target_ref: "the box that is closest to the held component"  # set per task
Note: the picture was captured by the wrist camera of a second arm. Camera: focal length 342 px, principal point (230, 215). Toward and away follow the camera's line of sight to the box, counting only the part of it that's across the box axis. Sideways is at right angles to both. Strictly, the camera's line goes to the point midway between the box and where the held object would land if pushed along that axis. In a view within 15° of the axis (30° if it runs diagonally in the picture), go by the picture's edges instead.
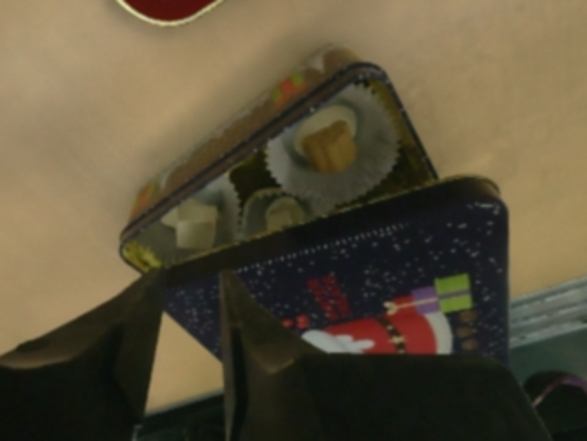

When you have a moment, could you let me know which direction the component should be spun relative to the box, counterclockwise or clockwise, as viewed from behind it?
Counterclockwise

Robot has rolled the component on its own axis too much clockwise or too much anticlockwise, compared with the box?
clockwise

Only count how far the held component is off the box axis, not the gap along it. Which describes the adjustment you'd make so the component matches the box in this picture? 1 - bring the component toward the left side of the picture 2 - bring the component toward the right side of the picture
1

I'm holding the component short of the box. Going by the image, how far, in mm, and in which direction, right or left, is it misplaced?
8.5 mm, right

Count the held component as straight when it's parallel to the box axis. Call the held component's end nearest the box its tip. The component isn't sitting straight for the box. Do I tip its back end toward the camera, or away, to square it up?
Toward

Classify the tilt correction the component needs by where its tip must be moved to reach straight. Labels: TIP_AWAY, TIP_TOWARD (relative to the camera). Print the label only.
TIP_AWAY

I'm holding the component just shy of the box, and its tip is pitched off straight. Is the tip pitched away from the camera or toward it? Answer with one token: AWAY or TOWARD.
TOWARD

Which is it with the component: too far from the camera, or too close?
Too far from the camera, 34.2 mm.

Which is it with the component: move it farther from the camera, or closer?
Move it closer to the camera, 34.2 mm.

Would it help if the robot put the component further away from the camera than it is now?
No

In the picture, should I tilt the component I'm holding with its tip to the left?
Yes

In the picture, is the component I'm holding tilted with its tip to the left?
No

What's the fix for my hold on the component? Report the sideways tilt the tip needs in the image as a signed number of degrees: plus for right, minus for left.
-7°
